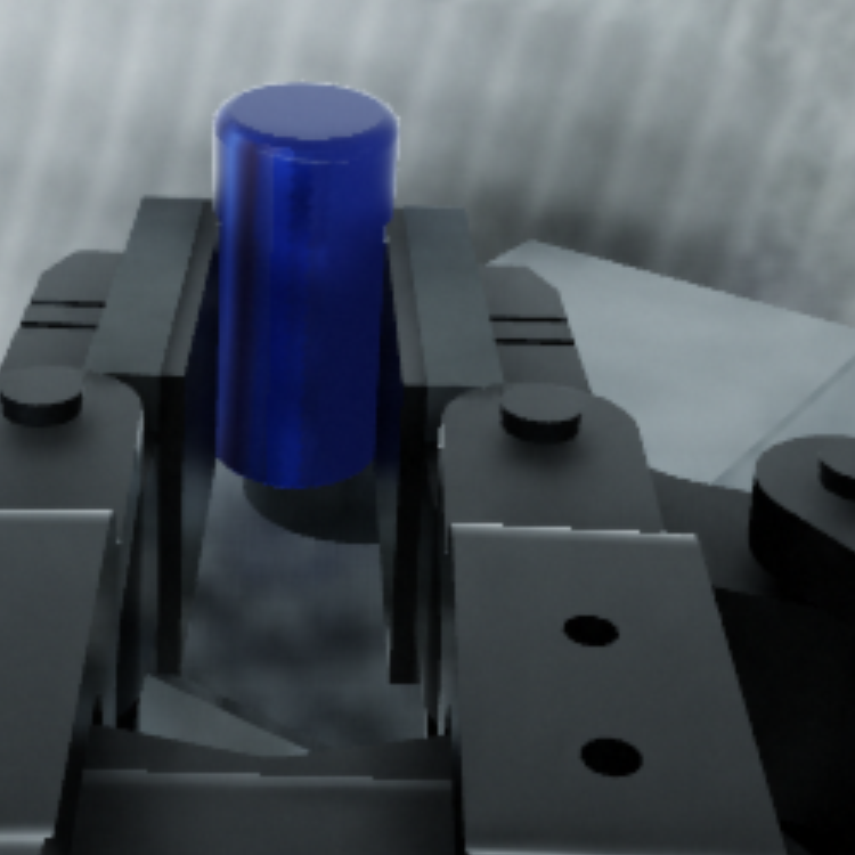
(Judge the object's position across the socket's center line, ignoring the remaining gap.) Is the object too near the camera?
Yes

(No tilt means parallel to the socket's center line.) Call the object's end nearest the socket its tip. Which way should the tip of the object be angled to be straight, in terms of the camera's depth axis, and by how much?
Toward the camera, 4°

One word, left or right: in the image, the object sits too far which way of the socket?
left
